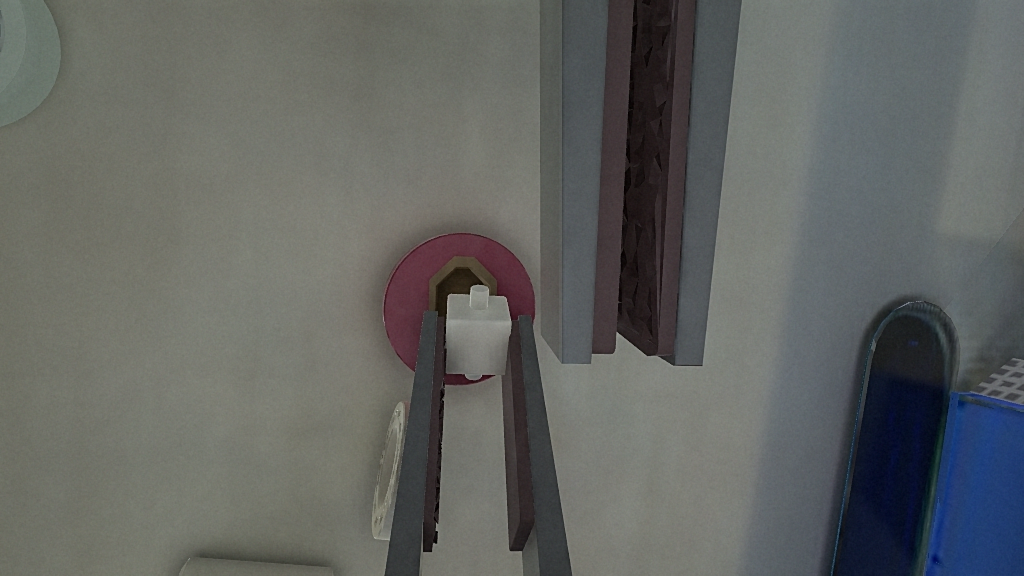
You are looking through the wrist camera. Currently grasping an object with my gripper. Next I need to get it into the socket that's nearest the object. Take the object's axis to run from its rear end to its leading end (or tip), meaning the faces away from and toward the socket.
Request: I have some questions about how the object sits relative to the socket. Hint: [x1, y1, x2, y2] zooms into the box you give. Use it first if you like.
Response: [360, 220, 530, 390]
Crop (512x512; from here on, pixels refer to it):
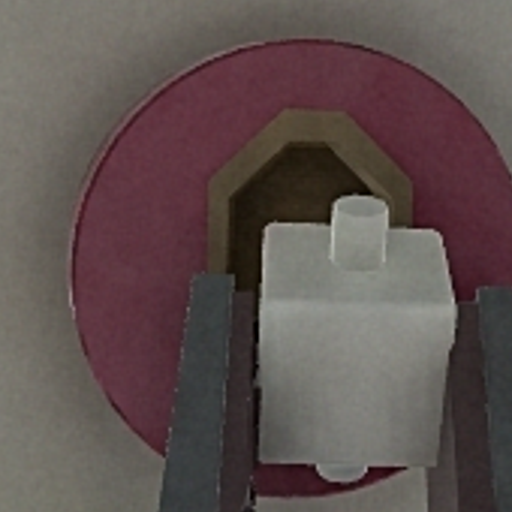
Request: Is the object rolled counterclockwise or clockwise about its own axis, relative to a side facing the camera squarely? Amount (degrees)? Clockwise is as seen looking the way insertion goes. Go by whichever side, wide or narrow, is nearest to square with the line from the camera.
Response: 7° clockwise
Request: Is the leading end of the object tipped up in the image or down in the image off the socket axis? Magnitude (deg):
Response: 18° up
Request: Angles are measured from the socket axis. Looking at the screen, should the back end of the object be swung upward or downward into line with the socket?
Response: upward
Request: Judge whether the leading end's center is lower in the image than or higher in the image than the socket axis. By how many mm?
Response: 0.1 mm lower
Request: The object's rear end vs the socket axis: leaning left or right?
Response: Left
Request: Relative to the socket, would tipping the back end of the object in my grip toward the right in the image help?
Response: Yes
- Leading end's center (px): (348, 300)
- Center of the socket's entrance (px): (310, 272)
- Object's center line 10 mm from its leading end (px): (351, 349)
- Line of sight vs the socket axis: 13°
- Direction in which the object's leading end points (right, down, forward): [-0.10, -0.39, 0.91]
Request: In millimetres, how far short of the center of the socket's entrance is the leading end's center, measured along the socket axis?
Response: Hard to tell from nearly end-on: probably 18 to 36 mm. A look from the side would help.
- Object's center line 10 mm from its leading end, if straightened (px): (371, 317)
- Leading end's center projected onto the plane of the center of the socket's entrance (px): (309, 273)
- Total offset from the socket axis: 0.2 mm
